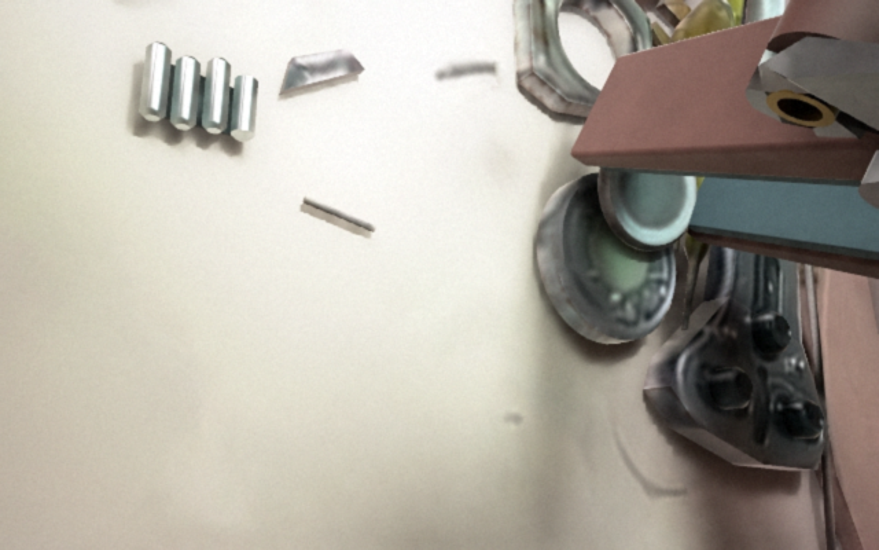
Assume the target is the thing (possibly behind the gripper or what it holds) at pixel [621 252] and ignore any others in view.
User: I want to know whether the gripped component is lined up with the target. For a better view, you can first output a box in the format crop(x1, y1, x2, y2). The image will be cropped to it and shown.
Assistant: crop(350, 0, 800, 450)
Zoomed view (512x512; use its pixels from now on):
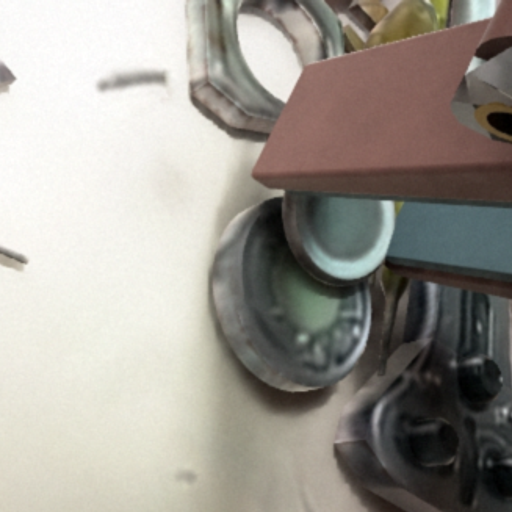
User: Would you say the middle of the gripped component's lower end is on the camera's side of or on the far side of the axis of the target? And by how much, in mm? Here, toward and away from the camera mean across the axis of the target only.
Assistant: 8.2 mm to the far side
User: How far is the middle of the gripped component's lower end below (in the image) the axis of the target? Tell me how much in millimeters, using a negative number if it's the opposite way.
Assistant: -9.9
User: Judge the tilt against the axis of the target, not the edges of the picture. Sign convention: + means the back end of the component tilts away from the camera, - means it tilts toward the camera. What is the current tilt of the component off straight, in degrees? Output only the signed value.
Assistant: -8
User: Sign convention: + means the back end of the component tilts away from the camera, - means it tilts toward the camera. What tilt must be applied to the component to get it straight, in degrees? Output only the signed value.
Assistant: +8
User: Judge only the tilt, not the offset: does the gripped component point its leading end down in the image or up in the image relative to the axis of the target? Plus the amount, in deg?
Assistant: 10° up
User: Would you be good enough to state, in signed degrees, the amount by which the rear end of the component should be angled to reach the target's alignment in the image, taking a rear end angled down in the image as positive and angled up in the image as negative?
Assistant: -10°
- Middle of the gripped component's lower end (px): (334, 215)
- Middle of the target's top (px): (309, 287)
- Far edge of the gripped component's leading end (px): (383, 200)
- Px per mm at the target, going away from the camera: 4.0
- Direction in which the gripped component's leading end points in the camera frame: [-0.47, 0.01, 0.88]
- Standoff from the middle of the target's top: 3.5 mm
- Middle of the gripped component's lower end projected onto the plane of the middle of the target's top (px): (318, 222)
